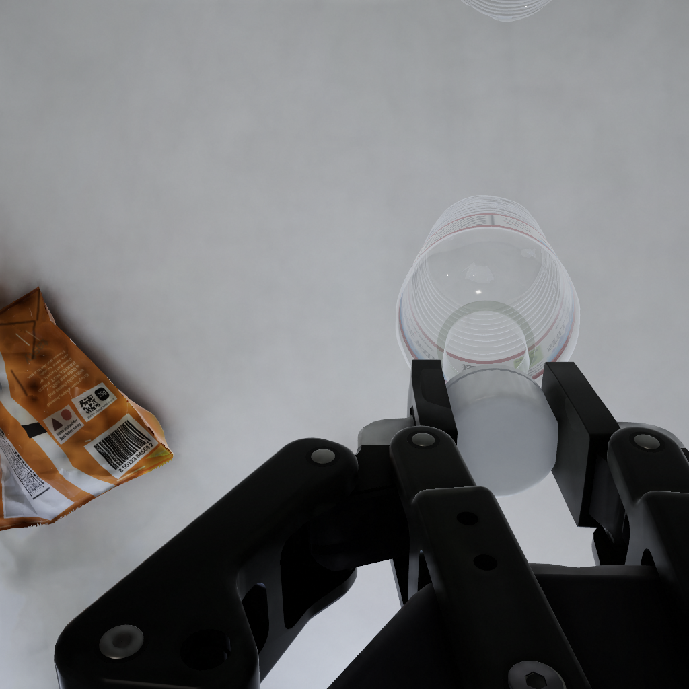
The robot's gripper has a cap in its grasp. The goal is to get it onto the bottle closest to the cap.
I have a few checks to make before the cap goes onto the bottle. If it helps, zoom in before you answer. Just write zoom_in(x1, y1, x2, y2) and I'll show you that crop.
zoom_in(320, 190, 620, 490)
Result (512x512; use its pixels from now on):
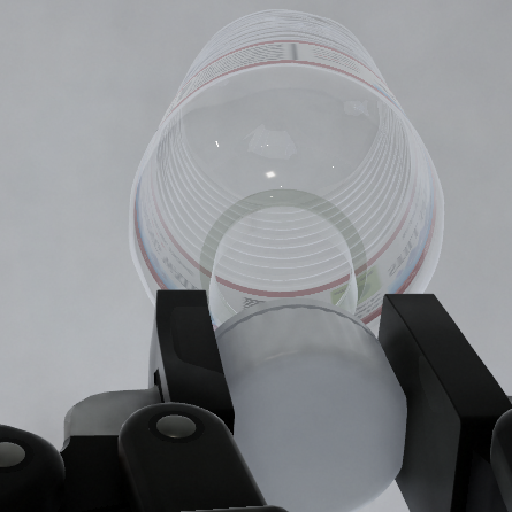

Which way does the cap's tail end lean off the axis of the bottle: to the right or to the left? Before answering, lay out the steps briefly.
Leading end at (288, 387)
10 mm back along its center line: (300, 422)
If it were straight, that would be at (289, 416)
The difference has a component of 11.3 px to the right
At about 7.61 px/mm, that's 11.3 / 7.61 = 1.5 mm
Its tail end leans asin(1.5 / 10) = 9° that way, so its leading end points to the left
Final answer: Right

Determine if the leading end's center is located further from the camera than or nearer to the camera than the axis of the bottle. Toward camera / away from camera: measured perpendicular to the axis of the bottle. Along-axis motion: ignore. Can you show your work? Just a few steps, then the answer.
Leading end at (288, 387), bottle at (282, 271)
Gap along the axis ≈ 46.2 mm
Pushed straight on, it lands at (285, 287)
Its miss has a component of 16.4 px further from the camera
Scale that way ≈ 5.3 px/mm
Offset = 16.4 / 5.3 = 3.1 mm
Final answer: Further

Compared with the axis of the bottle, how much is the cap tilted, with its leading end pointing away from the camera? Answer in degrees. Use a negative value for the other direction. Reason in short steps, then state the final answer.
Leading end at (288, 387)
10 mm back along its center line: (300, 422)
If it were straight, that would be at (289, 416)
The difference has a component of 6.3 px further from the camera
At about 6.82 px/mm, that's 6.3 / 6.82 = 0.9 mm
Its tail end leans asin(0.9 / 10) = 5° that way, so its leading end points nearer to the camera
Final answer: -5

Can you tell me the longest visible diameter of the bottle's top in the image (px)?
169 px

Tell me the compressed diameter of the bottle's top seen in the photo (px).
156 px

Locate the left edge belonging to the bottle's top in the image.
(198, 273)

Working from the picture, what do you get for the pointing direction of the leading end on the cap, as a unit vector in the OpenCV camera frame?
[0.03, -0.37, 0.93]

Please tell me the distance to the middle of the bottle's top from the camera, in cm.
21.3 cm
